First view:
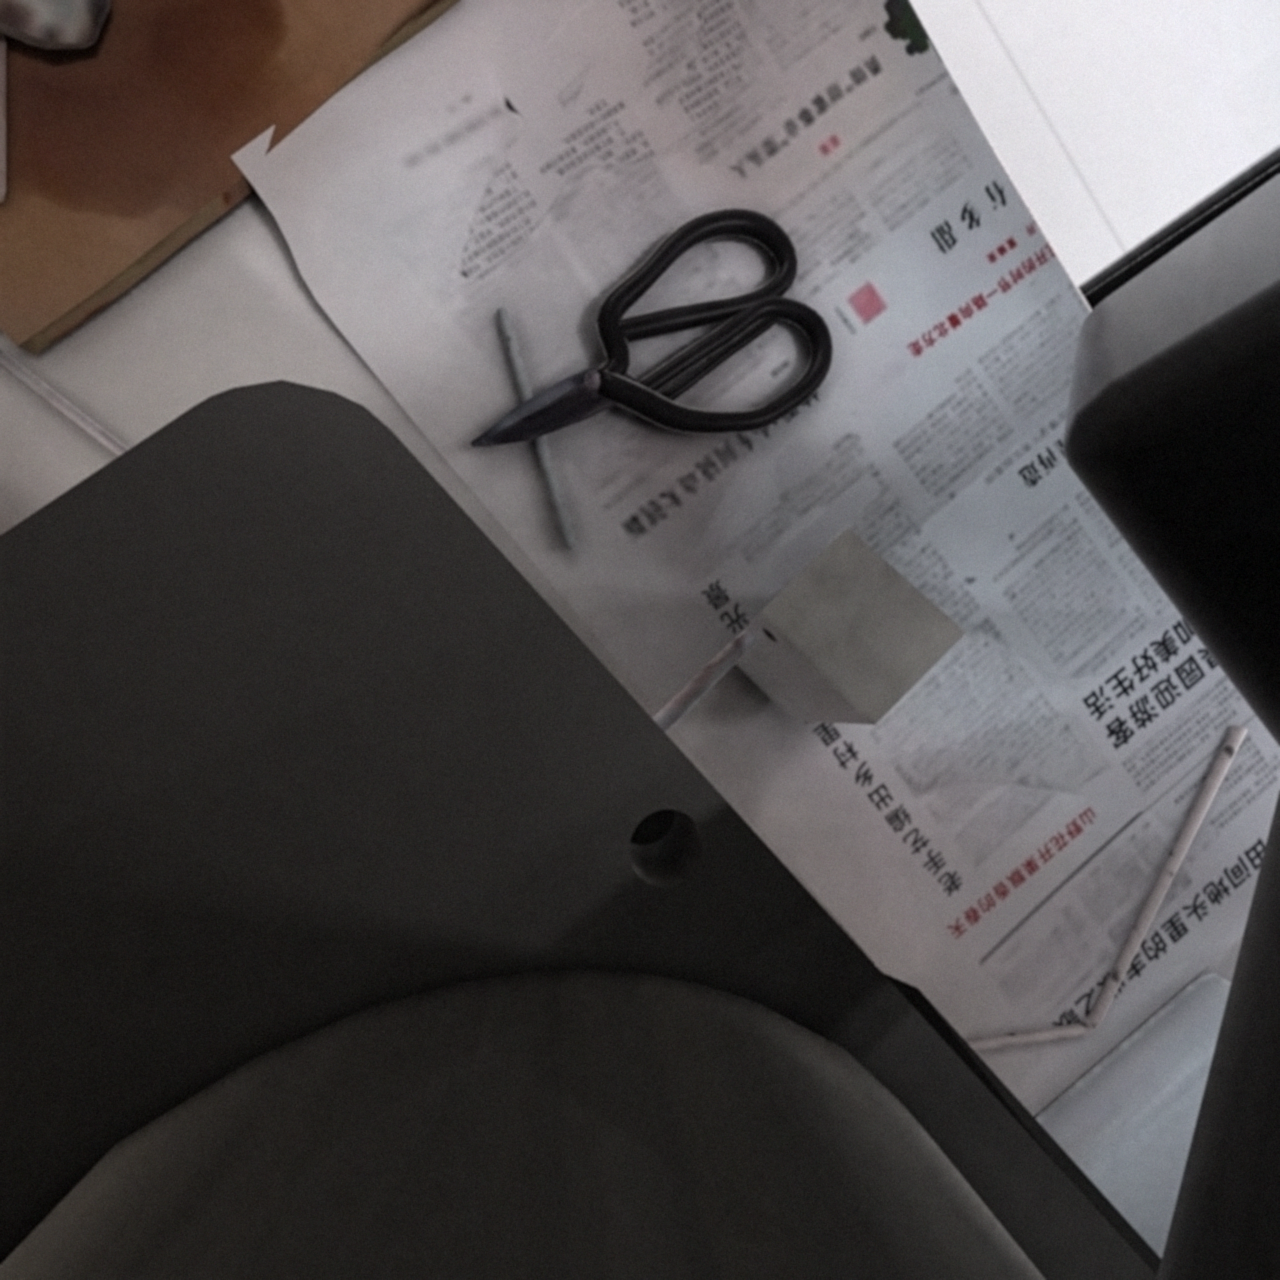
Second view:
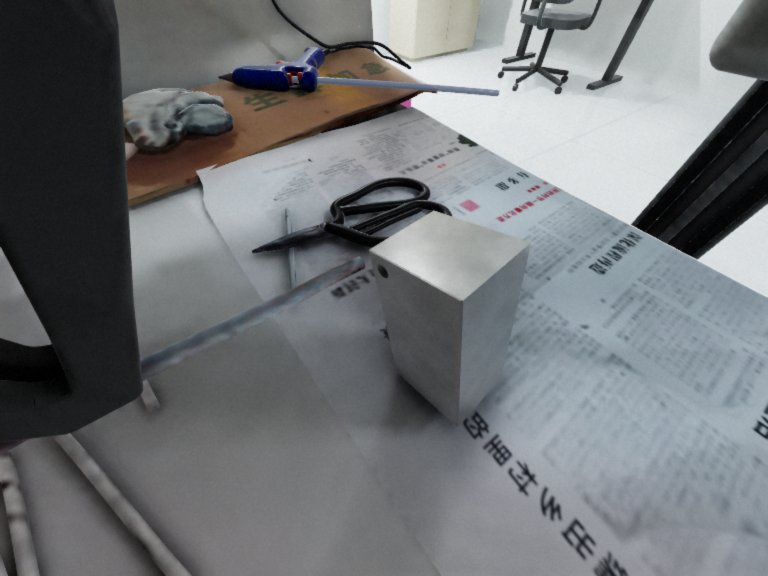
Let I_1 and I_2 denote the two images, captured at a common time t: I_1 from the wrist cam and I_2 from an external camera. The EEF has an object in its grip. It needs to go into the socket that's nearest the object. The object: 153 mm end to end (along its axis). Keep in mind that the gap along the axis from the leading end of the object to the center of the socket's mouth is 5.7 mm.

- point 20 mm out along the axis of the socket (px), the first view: [719, 684]
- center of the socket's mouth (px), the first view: [769, 635]
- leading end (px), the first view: [750, 637]
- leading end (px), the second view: [361, 262]
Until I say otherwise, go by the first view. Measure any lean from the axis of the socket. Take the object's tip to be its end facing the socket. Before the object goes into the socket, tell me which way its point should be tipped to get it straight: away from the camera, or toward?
Toward
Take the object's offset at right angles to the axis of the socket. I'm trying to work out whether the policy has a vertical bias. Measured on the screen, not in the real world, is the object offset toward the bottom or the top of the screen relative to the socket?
Top
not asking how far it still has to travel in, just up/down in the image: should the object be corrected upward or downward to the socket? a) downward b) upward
a
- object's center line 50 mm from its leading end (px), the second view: [213, 338]
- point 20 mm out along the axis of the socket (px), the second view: [338, 300]
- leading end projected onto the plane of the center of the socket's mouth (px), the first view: [764, 622]
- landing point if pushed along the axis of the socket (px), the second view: [374, 255]
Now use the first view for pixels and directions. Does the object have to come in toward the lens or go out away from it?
out
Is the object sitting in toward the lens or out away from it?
in
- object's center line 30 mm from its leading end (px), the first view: [672, 713]
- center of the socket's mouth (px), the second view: [382, 271]
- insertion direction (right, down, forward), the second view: [0.75, -0.52, 0.41]
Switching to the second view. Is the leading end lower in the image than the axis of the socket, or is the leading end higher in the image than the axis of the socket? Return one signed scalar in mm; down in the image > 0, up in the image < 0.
-6.7
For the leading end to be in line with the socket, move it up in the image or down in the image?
down
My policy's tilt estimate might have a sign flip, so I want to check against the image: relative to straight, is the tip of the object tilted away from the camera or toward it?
The tip is tilted away from the camera.
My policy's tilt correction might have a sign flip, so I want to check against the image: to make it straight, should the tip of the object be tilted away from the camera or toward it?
The tip should be tilted toward the camera.
